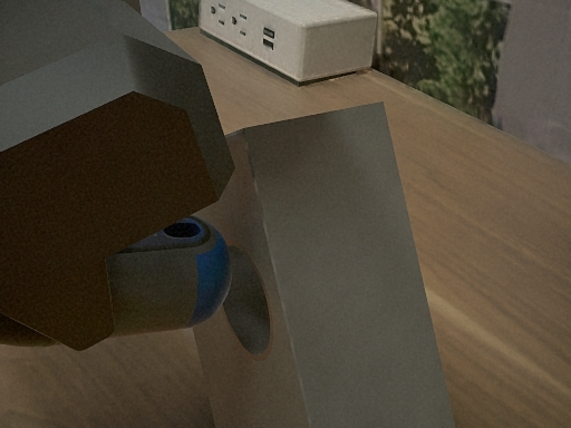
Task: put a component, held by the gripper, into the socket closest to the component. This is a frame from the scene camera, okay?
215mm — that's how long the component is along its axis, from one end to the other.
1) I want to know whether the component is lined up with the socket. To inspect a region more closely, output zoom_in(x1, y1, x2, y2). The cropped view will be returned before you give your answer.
zoom_in(40, 108, 360, 428)
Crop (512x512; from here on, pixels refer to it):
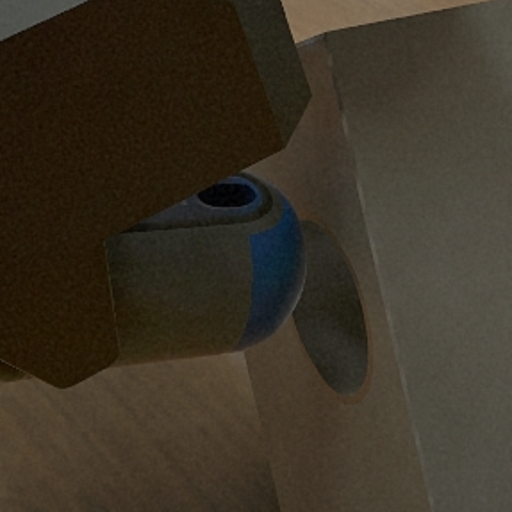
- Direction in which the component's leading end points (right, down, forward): [0.85, -0.05, 0.52]
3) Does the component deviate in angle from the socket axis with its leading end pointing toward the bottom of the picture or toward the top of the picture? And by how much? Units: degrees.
Down, 9 deg
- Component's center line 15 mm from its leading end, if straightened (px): [218, 273]
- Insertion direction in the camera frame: [0.87, -0.22, 0.45]
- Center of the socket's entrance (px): [324, 308]
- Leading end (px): [292, 253]
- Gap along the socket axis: 5 mm
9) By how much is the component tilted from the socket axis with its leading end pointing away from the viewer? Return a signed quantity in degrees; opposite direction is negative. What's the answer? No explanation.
5
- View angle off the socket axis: 68 deg
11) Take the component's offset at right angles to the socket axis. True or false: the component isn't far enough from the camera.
True
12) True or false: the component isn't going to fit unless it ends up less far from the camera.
False
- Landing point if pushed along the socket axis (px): [317, 246]
